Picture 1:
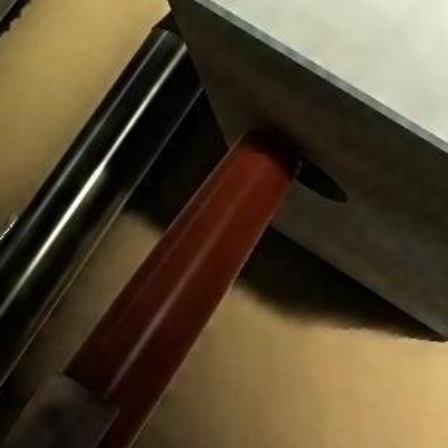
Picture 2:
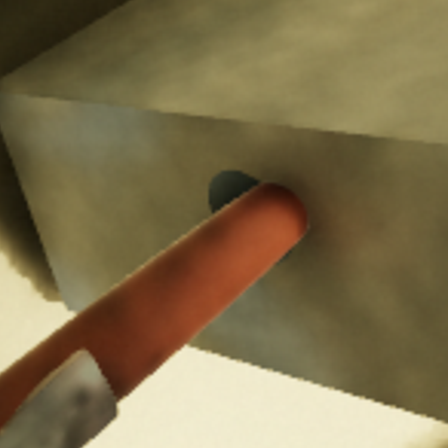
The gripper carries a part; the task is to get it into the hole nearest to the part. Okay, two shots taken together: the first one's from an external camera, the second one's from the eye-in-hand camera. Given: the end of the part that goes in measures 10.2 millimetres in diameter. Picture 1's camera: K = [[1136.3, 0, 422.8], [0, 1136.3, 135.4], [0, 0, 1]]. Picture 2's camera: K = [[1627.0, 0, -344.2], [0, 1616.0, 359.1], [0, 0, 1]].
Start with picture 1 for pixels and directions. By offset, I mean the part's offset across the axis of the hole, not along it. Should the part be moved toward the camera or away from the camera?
away from the camera

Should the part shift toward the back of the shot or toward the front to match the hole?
Toward the back

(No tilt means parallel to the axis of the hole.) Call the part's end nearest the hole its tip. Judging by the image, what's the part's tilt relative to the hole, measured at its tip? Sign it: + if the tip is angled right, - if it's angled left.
-2°

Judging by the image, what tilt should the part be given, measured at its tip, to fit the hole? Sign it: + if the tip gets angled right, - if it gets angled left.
2°

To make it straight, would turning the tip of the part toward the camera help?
Yes

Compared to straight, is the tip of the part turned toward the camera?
No

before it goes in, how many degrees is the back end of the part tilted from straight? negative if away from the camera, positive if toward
+4°

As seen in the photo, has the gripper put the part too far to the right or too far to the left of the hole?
It has put it too far to the left.
